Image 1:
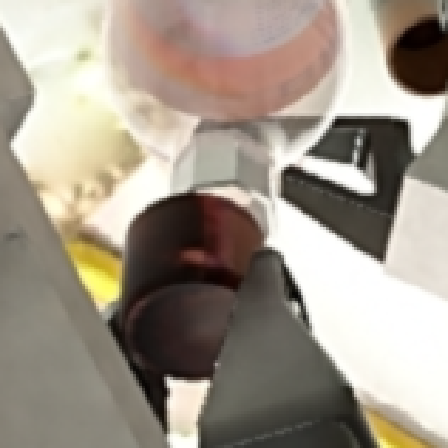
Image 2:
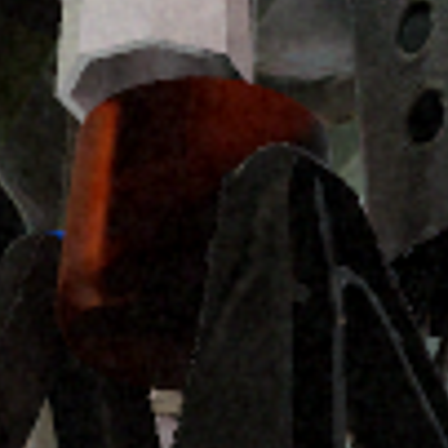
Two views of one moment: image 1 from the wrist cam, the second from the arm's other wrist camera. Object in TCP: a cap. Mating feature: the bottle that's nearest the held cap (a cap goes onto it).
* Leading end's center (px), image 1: [194, 248]
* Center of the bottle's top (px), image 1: [222, 225]
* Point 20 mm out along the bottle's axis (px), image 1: [220, 287]
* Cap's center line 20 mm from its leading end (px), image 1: [193, 320]
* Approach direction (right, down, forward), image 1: [0.03, -0.62, 0.79]
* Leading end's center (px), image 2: [203, 154]
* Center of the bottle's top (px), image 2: [155, 95]
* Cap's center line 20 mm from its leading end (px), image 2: [198, 317]
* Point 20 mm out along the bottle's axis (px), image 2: [154, 252]
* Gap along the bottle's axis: 8.4 mm
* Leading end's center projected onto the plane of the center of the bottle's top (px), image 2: [201, 91]
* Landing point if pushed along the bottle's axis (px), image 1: [195, 223]

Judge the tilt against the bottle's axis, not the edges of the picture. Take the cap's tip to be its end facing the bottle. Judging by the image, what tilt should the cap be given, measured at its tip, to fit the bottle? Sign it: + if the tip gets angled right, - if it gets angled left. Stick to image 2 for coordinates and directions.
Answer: -3°

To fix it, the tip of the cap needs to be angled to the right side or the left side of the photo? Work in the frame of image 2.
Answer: It needs to be angled to the left side.

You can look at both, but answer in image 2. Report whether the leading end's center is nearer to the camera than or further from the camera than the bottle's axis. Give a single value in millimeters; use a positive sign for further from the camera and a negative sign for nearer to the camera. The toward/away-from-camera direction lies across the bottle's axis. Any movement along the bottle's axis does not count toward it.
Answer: -0.9

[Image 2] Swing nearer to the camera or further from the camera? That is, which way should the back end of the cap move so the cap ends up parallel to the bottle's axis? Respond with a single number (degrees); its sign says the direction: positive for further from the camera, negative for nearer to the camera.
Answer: 4

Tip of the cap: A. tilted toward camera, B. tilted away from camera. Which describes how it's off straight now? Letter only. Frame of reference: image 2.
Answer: B
